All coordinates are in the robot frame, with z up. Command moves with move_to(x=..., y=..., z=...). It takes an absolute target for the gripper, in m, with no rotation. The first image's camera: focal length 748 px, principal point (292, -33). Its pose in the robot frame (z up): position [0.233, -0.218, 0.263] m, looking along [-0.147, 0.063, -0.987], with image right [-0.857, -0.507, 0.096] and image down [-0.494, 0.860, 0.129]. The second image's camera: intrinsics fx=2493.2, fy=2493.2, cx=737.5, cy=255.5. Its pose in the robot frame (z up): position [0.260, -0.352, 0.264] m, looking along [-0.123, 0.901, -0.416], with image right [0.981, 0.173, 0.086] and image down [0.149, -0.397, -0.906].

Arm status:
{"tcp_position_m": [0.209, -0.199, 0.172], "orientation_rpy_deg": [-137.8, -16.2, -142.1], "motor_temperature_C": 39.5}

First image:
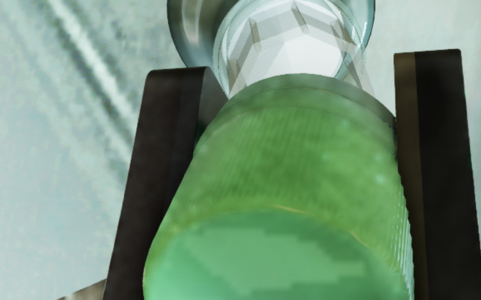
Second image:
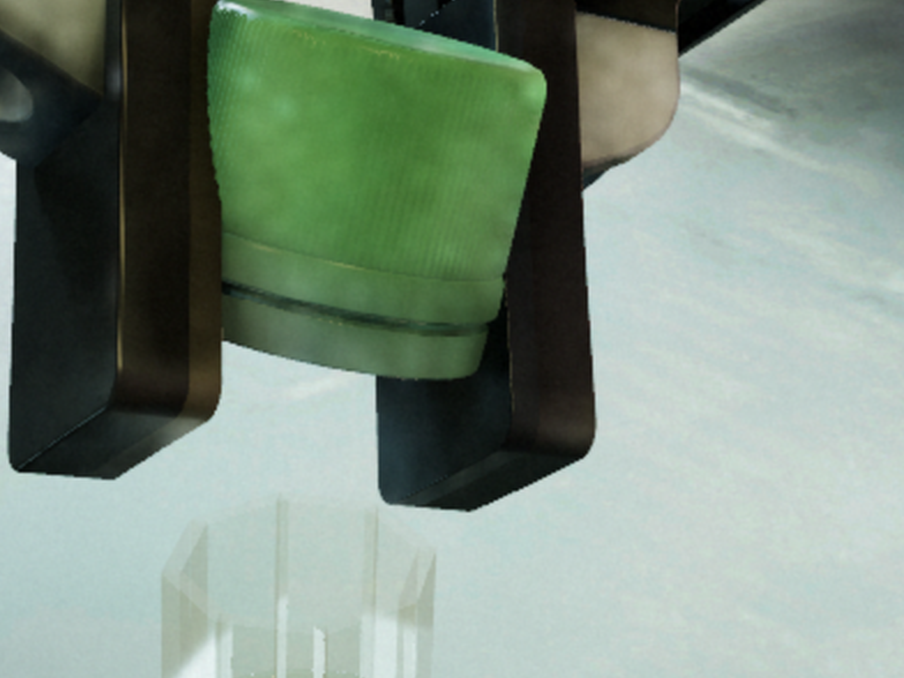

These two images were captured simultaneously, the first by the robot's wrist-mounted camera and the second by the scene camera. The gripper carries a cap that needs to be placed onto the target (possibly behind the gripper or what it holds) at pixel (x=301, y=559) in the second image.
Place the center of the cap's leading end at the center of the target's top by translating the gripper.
move_to(x=0.209, y=-0.202, z=0.154)
